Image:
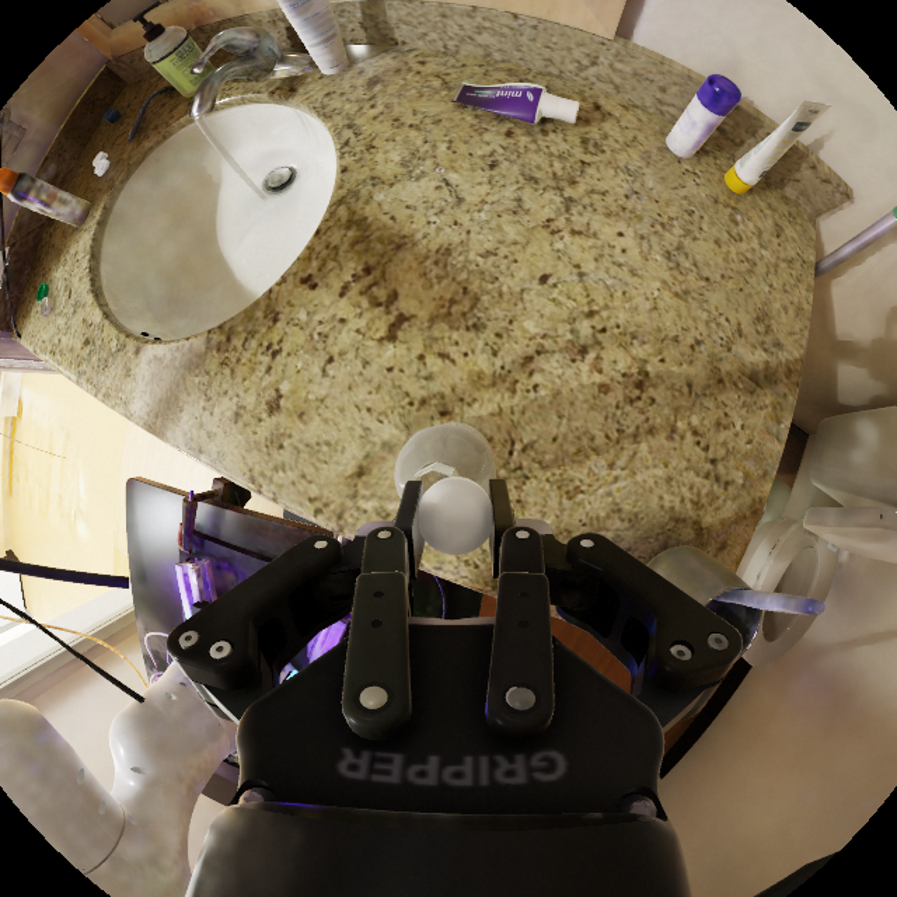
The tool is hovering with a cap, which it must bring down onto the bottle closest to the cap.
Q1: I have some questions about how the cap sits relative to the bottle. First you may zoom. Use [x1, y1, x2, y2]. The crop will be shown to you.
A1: [380, 440, 530, 590]
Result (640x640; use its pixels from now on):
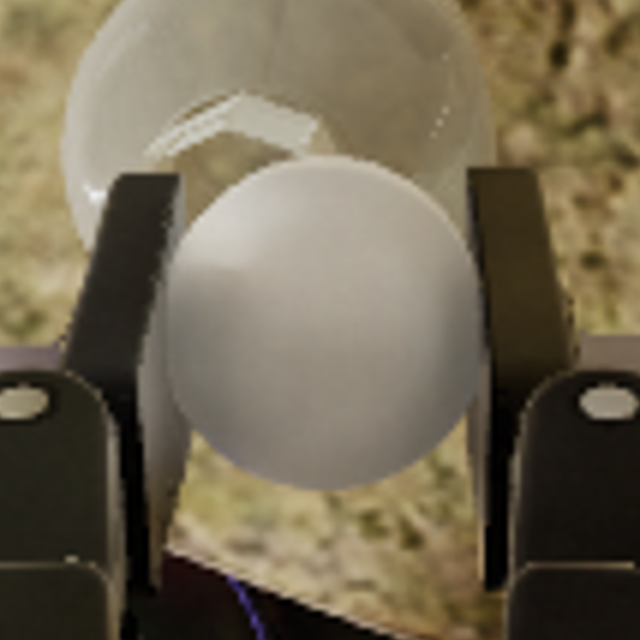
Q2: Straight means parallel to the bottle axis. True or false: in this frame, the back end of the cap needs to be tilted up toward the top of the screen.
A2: False
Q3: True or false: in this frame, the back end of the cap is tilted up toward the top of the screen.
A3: True
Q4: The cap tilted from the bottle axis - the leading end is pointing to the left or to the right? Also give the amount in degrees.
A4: left, 2°
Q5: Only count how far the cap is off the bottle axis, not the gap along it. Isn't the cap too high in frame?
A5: No
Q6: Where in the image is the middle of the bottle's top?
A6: (233, 227)
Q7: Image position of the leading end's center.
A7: (326, 305)
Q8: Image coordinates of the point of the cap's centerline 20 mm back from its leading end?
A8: (320, 334)
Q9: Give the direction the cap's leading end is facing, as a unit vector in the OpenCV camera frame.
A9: [0.05, 0.04, 1.00]
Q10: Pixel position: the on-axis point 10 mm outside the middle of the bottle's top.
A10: (221, 248)
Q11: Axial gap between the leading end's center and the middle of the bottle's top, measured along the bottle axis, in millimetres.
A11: Unclear from nearly end-on: about 0 to 17 mm. A side view would settle it.
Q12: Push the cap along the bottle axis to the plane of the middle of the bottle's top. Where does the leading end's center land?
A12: (332, 280)
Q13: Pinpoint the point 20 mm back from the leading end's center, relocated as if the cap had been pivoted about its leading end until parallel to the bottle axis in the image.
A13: (314, 364)
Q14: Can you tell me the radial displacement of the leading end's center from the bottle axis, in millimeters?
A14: 11 mm
